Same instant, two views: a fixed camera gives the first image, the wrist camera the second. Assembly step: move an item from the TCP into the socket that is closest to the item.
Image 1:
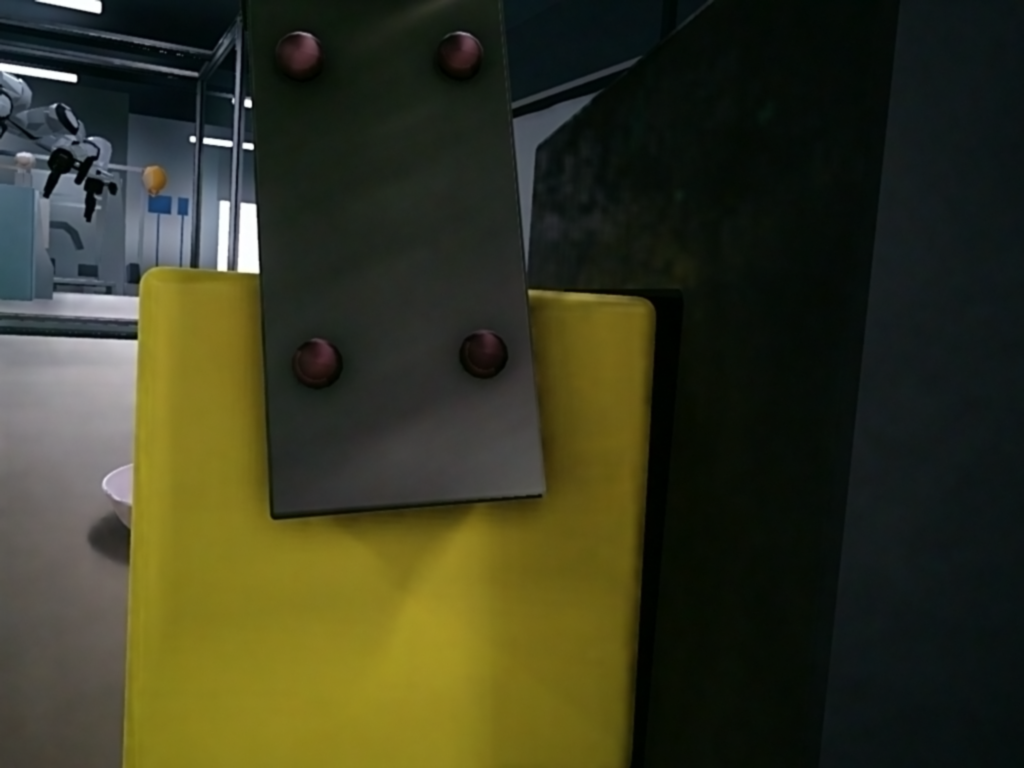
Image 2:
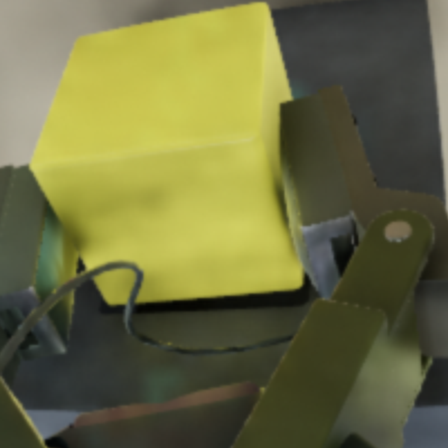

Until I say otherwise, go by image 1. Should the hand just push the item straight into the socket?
Not yet. Turn the item 3° clockwise, as seen from its back end. Then guide it straight in.

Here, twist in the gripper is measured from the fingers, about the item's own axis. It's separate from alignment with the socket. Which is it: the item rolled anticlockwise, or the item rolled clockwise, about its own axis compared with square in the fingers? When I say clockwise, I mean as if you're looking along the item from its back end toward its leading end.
clockwise
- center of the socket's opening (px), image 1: [592, 497]
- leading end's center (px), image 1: [589, 499]
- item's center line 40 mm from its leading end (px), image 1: [264, 490]
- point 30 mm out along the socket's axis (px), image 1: [353, 489]
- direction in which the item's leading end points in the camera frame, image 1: [0.99, 0.05, 0.16]
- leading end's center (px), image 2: [211, 226]
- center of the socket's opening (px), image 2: [214, 228]
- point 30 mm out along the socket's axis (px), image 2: [180, 143]
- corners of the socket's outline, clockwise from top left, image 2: [139, 166], [321, 148], [308, 305], [97, 315]
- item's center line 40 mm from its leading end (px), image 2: [165, 108]
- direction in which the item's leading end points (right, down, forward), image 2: [0.27, 0.67, 0.70]
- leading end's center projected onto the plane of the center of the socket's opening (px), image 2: [212, 227]
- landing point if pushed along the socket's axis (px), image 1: [593, 499]
